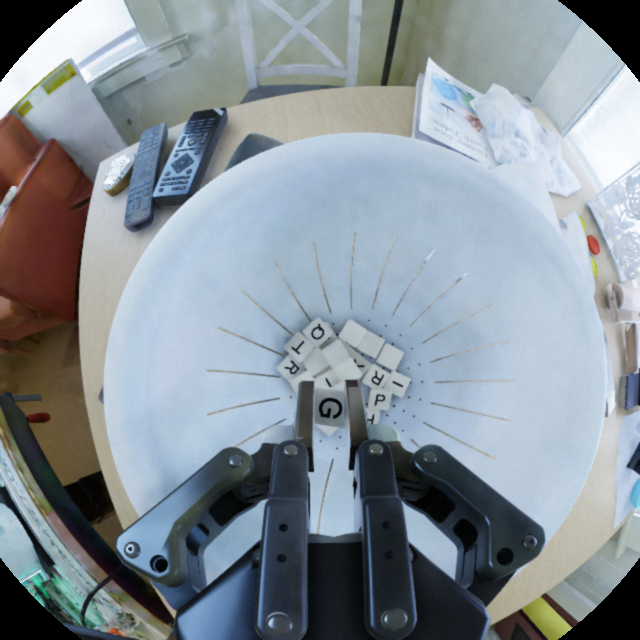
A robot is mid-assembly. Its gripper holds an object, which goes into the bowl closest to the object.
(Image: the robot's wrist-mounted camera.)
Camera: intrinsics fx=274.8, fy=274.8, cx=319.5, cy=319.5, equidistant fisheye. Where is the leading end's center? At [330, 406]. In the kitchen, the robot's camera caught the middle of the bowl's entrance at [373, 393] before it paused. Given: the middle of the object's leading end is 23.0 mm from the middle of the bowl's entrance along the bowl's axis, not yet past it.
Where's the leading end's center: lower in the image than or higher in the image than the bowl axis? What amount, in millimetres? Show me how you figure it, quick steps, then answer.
Leading end at [330, 406], bowl at [373, 393]
Gap along the axis ≈ 23.0 mm
Pushed straight in, it lands at [329, 400]
Its miss has a component of 6.2 px down in the image
Scale that way ≈ 1.65 px/mm
Offset = 6.2 / 1.65 = 3.8 mm
Final answer: 3.8 mm lower
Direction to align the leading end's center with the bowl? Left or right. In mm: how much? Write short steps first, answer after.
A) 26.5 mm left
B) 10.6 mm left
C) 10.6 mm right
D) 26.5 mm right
Leading end at [330, 406], bowl at [373, 393]
Gap along the axis ≈ 23.0 mm
Pushed straight in, it lands at [329, 400]
Its miss has a component of 44.3 px left
Scale that way ≈ 1.67 px/mm
Offset = 44.3 / 1.67 = 26.5 mm
Final answer: D
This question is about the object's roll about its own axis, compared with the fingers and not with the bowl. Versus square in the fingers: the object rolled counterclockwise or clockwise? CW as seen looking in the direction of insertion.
clockwise
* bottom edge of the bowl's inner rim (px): [367, 542]
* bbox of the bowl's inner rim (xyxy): [204, 232, 513, 540]
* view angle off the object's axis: 10 degrees
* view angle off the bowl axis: 12 degrees
